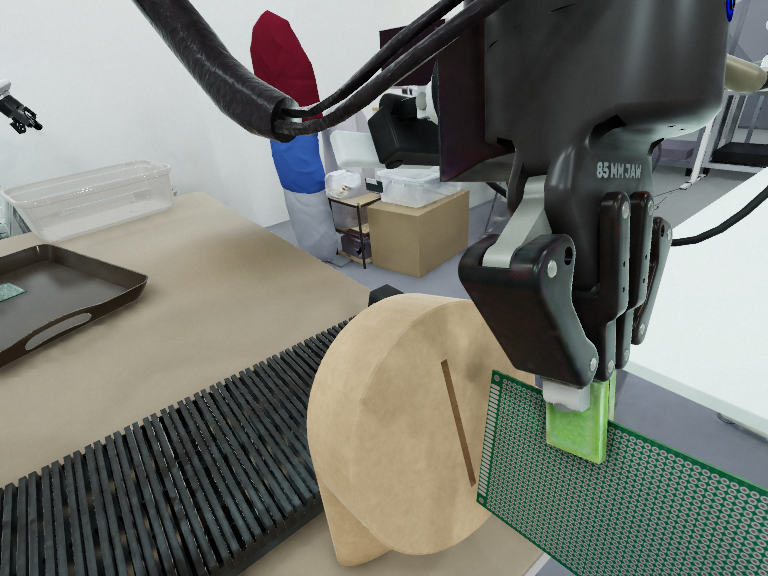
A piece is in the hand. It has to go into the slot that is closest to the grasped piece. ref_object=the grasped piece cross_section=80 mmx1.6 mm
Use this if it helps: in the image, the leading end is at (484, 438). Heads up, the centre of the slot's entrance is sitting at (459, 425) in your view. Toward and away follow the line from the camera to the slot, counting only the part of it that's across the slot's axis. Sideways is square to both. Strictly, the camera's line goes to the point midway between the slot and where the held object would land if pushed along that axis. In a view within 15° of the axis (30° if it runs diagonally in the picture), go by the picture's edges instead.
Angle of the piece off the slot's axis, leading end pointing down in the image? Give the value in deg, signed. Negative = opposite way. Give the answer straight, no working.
-5
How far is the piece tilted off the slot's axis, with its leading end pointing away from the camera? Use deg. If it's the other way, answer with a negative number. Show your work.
Leading end at (484, 438)
50 mm back along its center line: (580, 495)
If it were straight, that would be at (576, 482)
The difference has a component of 11.3 px farther from the camera
At about 1.16 px/mm, that's 11.3 / 1.16 = 9.7 mm
Its back end leans asin(9.7 / 50) = 11° that way, so its leading end points closer to the camera
=> -11
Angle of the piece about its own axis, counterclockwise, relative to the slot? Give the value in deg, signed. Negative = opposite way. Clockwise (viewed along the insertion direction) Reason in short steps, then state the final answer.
Across its leading end, its midline runs from (476, 500) to (493, 369)
Matched to the slot, that would run from (486, 491) to (482, 376)
So it's rolled about 13° clockwise
=> -13
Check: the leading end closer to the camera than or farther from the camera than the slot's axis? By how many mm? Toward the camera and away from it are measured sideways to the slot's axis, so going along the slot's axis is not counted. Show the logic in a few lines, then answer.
Leading end at (484, 438), slot at (459, 425)
Gap along the axis ≈ 19.7 mm
Pushed straight in, it lands at (457, 425)
Its miss has a component of 1.8 px closer to the camera
Scale that way ≈ 1.2 px/mm
Offset = 1.8 / 1.2 = 1.5 mm
=> 1.5 mm closer
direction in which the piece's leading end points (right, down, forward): [-0.66, -0.23, 0.71]
